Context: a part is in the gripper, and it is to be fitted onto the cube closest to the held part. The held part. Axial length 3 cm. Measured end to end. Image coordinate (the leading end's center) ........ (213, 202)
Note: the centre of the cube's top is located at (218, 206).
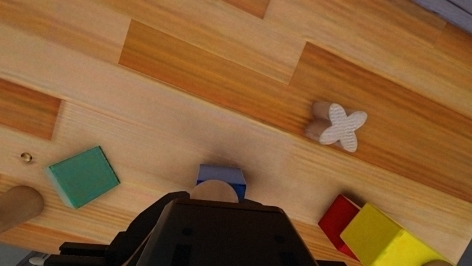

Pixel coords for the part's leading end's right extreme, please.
(238, 202)
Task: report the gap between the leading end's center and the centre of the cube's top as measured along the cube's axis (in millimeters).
0 mm
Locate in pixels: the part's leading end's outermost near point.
(213, 179)
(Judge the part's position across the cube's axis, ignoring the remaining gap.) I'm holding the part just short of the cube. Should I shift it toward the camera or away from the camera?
I should shift it away from the camera.
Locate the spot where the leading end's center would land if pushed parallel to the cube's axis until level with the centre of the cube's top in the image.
(213, 202)
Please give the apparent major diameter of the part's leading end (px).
50 px
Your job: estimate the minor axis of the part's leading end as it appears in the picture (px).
46 px
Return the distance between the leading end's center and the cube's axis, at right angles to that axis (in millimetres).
4 mm
